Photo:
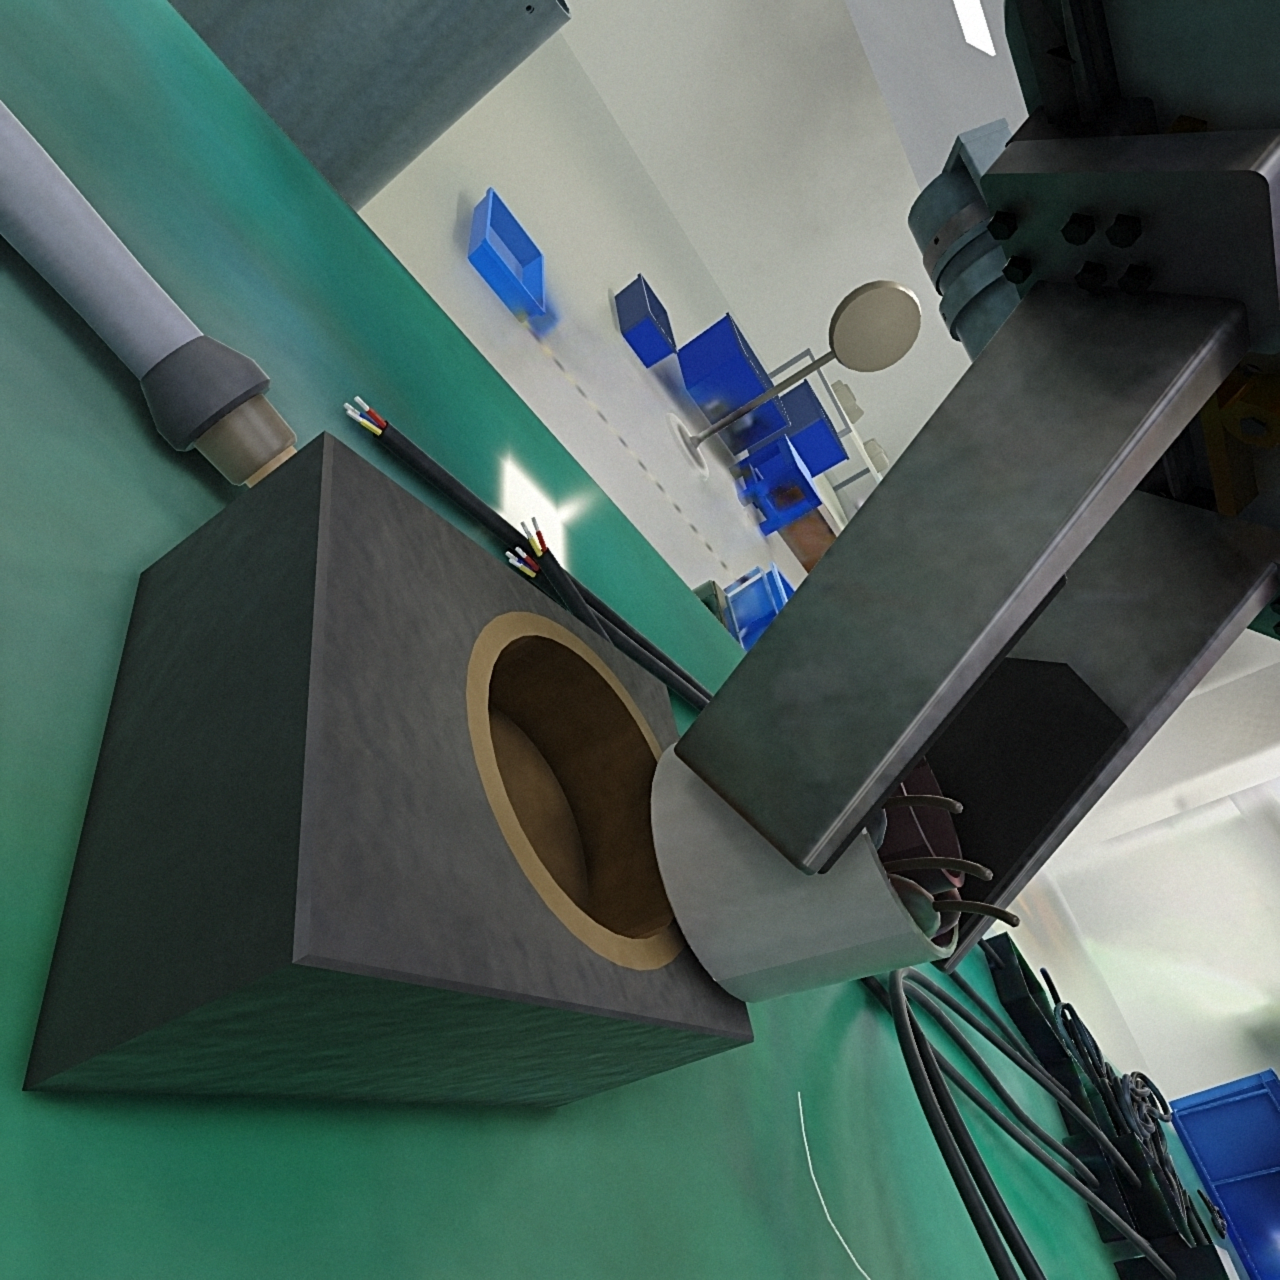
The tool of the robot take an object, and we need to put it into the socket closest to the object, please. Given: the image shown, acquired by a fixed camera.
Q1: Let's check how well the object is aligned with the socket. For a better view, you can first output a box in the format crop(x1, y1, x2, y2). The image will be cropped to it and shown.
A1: crop(370, 500, 1100, 1230)
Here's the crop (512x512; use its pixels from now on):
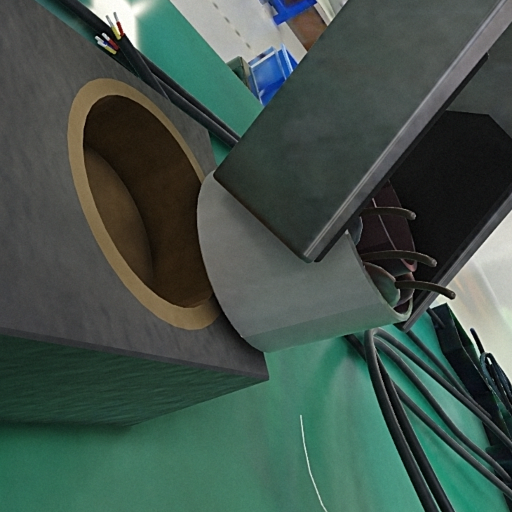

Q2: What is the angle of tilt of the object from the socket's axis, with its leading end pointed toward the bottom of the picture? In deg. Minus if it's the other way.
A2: -4

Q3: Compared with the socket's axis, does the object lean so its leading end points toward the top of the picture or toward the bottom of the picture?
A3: Up

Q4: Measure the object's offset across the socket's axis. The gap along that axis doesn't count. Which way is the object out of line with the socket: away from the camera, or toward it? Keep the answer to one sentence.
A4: It is out of line away from the camera.

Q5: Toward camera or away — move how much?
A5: 23.8 mm toward the camera.

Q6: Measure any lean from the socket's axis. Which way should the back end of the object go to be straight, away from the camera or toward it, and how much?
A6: Away from the camera, 4 degrees.

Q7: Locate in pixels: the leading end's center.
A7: (246, 256)

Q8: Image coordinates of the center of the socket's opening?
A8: (158, 194)

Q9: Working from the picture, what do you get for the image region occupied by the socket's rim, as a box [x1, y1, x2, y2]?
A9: [83, 95, 219, 307]

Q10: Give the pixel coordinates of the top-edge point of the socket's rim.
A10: (115, 94)

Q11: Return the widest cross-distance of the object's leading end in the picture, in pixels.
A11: 191

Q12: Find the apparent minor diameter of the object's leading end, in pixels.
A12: 78

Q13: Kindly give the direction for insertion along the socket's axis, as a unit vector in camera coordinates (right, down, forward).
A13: [-0.82, 0.45, 0.34]

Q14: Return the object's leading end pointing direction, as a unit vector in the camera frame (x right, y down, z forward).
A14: [-0.82, 0.39, 0.42]

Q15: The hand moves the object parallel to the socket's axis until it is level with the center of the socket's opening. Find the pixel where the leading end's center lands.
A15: (234, 261)

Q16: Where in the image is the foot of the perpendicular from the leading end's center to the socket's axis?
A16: (172, 187)
